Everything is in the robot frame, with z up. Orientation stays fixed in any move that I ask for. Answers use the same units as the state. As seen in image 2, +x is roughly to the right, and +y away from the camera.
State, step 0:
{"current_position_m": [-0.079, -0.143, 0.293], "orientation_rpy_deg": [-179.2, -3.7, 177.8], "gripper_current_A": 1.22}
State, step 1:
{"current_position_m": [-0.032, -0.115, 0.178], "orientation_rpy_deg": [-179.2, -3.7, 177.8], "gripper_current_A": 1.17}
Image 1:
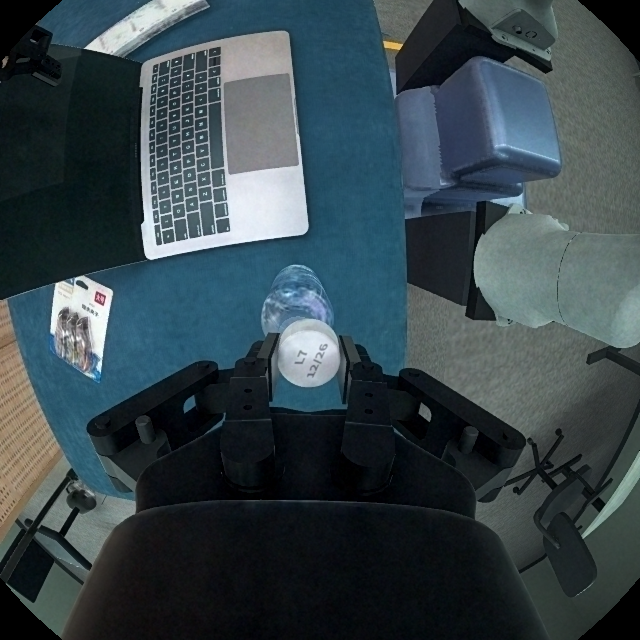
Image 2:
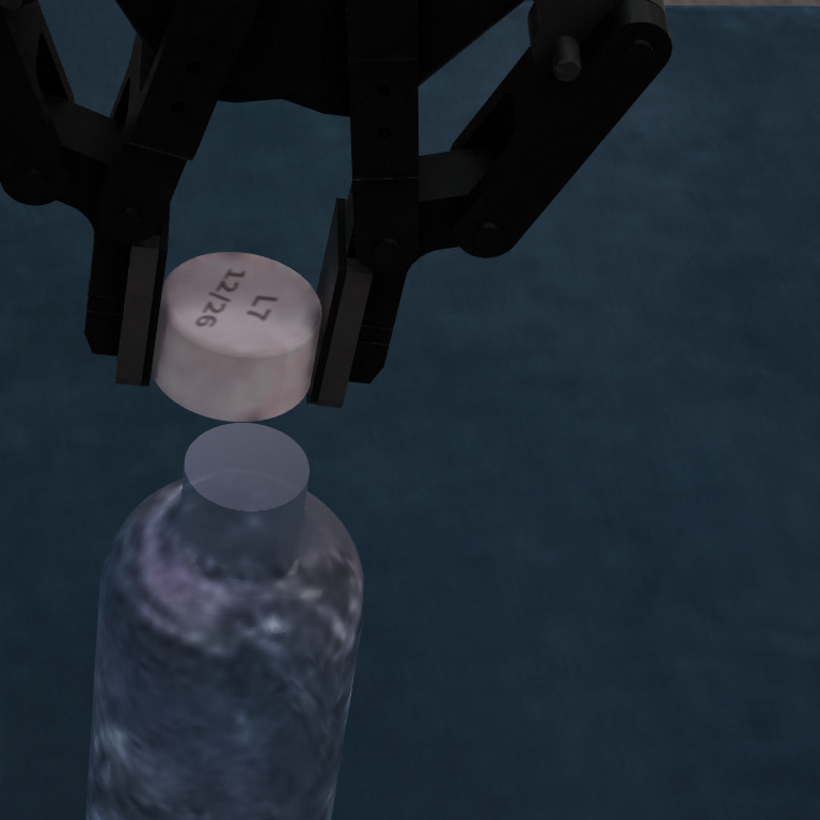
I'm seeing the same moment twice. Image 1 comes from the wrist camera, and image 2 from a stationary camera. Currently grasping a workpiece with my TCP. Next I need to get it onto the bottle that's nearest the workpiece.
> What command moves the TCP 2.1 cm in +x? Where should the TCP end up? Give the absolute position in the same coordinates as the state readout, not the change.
[-0.011, -0.115, 0.178]

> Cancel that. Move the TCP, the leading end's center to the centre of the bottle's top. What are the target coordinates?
[-0.026, -0.110, 0.147]

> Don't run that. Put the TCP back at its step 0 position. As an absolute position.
[-0.079, -0.143, 0.293]
